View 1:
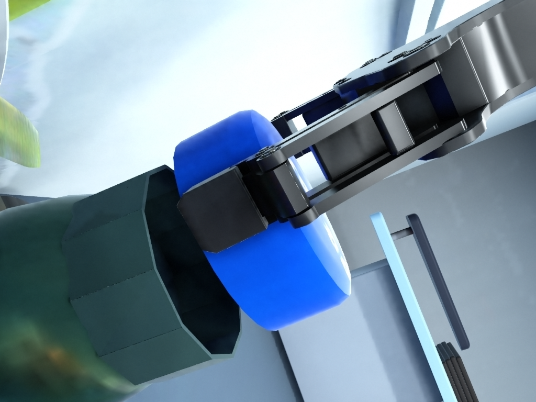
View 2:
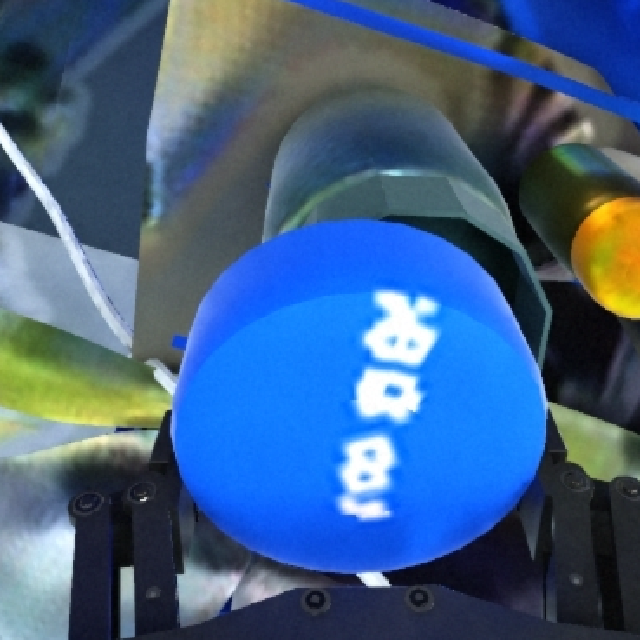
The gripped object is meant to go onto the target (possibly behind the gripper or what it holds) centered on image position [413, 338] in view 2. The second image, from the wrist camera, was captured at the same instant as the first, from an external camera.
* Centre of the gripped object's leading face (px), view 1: (233, 233)
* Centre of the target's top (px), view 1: (198, 258)
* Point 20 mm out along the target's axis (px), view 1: (254, 237)
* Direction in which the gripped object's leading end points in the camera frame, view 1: [-0.87, 0.45, 0.18]
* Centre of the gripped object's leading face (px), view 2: (354, 364)
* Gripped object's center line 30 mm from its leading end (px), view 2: (360, 462)
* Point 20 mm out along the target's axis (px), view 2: (425, 386)
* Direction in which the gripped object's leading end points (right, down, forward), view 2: [-0.04, -0.44, 0.90]
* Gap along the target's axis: 10.1 mm
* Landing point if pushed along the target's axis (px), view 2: (351, 341)
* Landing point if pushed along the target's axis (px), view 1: (207, 243)
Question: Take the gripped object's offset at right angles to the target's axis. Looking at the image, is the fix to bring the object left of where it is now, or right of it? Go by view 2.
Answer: The fix is to bring it right.
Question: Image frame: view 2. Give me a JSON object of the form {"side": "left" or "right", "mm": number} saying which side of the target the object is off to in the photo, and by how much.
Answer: {"side": "left", "mm": 14.5}
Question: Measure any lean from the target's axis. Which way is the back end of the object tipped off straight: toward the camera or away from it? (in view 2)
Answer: The back end is tipped away from the camera.
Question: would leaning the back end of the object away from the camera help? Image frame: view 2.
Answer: no
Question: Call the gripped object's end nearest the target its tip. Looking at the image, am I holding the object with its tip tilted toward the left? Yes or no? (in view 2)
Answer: No
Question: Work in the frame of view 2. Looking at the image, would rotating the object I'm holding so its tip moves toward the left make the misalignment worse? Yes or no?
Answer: No
